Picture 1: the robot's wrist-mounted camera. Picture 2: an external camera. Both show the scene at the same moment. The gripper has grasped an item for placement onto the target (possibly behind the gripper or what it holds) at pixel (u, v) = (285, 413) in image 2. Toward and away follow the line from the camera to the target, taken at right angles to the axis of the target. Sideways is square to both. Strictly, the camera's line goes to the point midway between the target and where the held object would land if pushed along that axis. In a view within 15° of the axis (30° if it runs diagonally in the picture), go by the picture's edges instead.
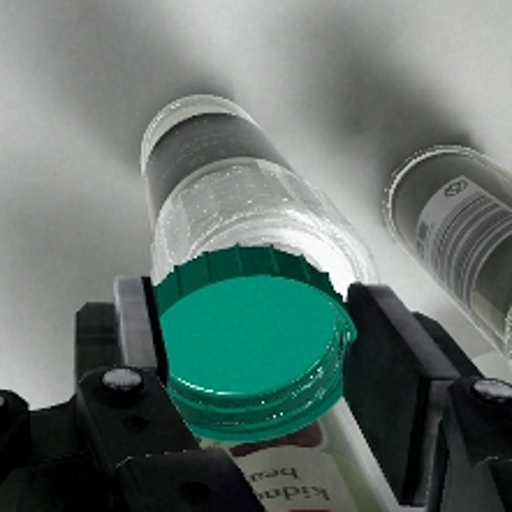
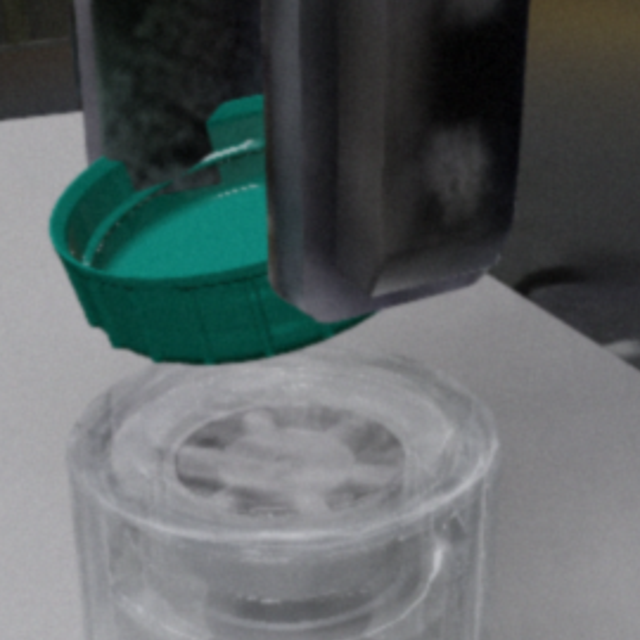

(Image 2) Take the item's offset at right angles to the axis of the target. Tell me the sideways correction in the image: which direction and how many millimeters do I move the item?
Right, 2 mm
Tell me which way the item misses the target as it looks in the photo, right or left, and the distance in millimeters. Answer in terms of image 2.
Left, 2 millimeters
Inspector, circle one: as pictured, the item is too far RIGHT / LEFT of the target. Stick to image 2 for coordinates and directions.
Left
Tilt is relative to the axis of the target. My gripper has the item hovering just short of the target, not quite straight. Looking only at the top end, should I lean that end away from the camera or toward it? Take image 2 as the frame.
Away from the camera.
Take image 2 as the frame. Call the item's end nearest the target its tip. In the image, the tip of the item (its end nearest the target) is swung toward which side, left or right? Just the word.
right
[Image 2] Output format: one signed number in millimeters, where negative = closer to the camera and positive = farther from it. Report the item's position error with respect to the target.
9
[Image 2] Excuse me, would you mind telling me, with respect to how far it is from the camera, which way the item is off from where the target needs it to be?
Too far from the camera
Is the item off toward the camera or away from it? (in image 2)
away
